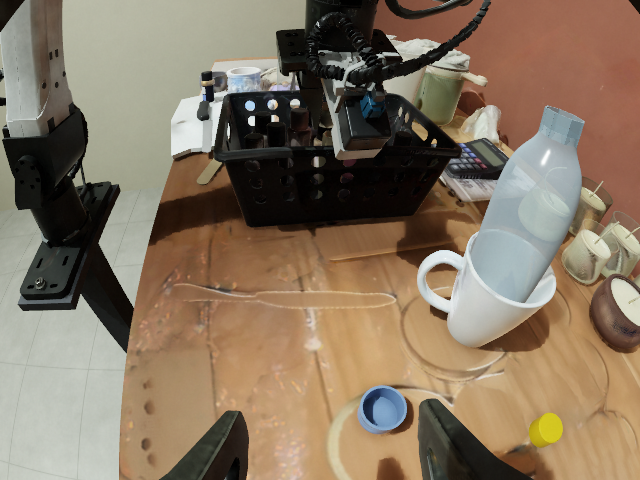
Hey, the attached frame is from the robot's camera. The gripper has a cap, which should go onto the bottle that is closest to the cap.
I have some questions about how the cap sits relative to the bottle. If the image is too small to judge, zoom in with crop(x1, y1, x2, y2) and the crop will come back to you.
crop(280, 80, 380, 180)
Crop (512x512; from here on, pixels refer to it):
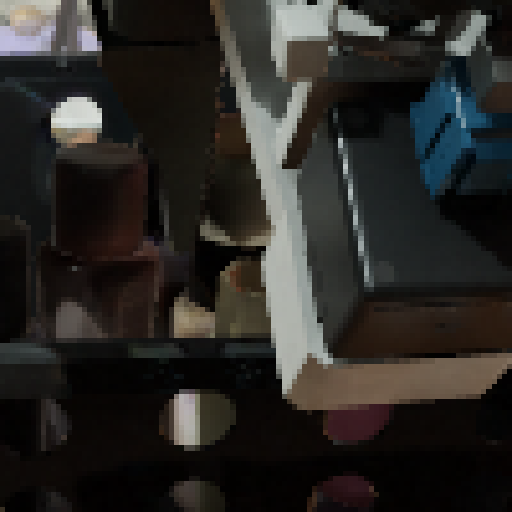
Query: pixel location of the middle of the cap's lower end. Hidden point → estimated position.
[252, 220]
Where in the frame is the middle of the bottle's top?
[273, 277]
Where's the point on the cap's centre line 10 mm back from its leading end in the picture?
[252, 177]
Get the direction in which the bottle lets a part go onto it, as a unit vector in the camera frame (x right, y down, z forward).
[-0.07, 0.73, 0.68]
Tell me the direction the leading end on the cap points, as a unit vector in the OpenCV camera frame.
[0.00, 0.70, 0.72]
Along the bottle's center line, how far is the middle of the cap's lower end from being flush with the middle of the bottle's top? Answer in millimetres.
12.6 mm
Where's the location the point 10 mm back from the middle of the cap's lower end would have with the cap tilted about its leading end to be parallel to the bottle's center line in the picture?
[256, 176]
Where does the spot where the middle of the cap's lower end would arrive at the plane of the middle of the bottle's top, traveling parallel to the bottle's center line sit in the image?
[247, 274]
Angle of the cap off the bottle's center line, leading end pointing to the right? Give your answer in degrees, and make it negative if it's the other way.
4
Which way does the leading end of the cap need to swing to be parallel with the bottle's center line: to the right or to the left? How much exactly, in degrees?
left, 4 degrees
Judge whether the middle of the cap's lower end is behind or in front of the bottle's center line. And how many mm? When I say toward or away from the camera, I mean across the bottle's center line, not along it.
Hard to tell from this view: somewhere between 8.0 mm in front and 4.0 mm behind. A closer look or another angle would help.
